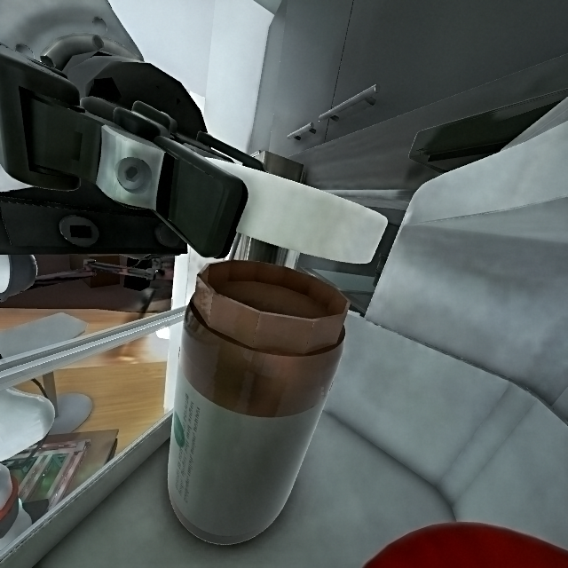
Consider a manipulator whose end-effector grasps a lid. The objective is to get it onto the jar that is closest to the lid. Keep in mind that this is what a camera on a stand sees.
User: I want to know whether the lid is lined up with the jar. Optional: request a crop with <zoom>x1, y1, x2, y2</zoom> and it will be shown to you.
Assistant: <zoom>160, 90, 430, 360</zoom>
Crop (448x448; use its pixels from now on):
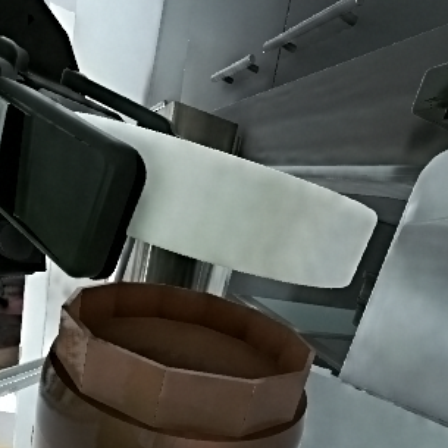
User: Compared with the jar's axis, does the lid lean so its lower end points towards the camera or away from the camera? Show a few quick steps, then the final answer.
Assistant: If it were straight, the lid would be seen about 86° from end-on
It's seen about 83° from end-on
Its upper end leans 86 - 83 = 3° towards the camera, so its lower end points away from the camera
=> away
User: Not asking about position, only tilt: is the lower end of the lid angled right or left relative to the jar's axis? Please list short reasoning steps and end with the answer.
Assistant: Lower end at [205, 232]
10 mm back along its center line: [217, 192]
If it were straight, that would be at [215, 191]
The difference has a component of 2.4 px right
At about 4.07 px/mm, that's 2.4 / 4.07 = 0.6 mm
Its upper end leans asin(0.6 / 10) = 3° that way, so its lower end points left
=> left
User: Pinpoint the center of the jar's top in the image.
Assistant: [194, 318]
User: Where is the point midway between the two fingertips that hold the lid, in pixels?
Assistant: [262, 253]
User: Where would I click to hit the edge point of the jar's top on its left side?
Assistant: [72, 289]
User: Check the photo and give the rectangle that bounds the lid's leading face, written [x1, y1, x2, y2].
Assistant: [49, 188, 348, 289]
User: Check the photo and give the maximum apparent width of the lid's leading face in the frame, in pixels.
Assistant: 314 px
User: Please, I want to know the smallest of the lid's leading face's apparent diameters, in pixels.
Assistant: 42 px
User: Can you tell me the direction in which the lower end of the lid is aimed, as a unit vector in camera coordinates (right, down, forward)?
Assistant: [-0.29, 0.89, 0.35]
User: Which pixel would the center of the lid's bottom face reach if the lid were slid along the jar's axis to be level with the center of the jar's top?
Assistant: [186, 315]
